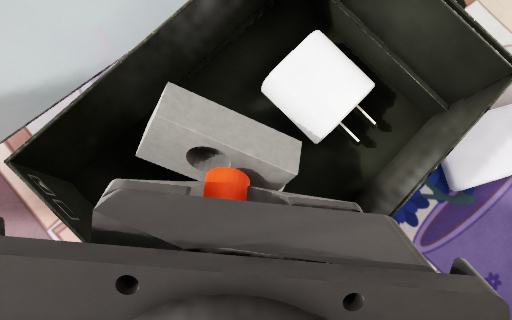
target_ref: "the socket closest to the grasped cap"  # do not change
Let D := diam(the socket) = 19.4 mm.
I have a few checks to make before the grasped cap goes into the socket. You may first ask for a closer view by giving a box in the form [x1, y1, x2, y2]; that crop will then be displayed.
[150, 90, 320, 260]
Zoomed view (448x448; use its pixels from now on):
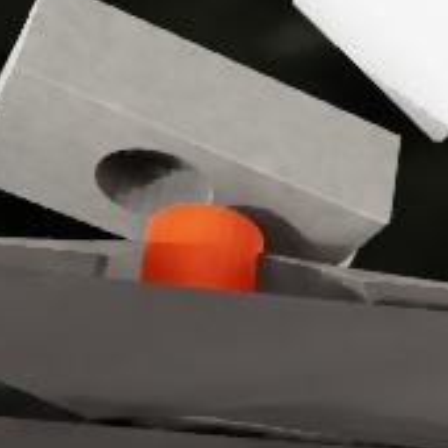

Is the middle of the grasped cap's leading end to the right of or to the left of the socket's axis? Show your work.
Leading end at (204,236), socket at (153,185)
Gap along the axis ≈ 5.7 mm
Pushed straight in, it lands at (211,207)
Its miss has a component of 61.4 px to the right
Scale that way ≈ 6.27 px/mm
Offset = 61.4 / 6.27 = 9.8 mm
Answer: right

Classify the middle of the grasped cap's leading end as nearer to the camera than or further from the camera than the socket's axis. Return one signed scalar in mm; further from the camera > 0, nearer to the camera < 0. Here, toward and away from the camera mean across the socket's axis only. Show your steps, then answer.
Leading end at (204,236), socket at (153,185)
Gap along the axis ≈ 5.7 mm
Pushed straight in, it lands at (211,207)
Its miss has a component of 6.9 px further from the camera
Scale that way ≈ 3.4 px/mm
Offset = 6.9 / 3.4 = 2.0 mm
Answer: 2.0
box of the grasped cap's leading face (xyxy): [146, 203, 263, 267]
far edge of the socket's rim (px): (147,217)
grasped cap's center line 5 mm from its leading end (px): (200,263)
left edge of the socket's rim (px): (93,170)
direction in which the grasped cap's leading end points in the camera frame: [0.10, -0.81, 0.57]
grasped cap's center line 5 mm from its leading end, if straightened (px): (198,263)
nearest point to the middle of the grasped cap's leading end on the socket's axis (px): (145,215)
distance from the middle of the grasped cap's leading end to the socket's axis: 10.0 mm
